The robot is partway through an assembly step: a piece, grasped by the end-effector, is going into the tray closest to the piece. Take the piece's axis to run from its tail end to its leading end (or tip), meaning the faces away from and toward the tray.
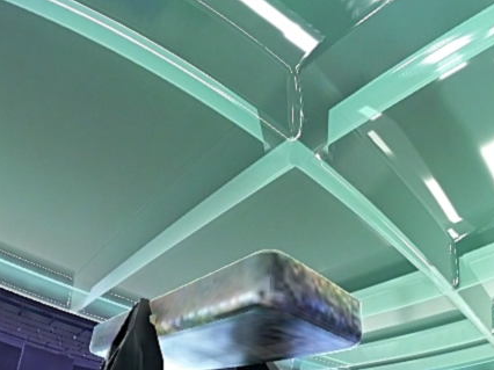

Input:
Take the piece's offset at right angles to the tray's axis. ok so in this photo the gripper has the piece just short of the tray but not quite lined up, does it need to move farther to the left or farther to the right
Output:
farther to the right
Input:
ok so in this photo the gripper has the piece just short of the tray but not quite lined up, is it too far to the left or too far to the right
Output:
too far to the left
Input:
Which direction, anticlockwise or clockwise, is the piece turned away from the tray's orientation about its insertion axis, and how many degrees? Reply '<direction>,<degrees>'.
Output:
clockwise,2
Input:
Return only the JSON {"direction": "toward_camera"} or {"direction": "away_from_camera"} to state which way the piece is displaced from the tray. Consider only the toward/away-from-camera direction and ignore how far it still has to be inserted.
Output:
{"direction": "toward_camera"}
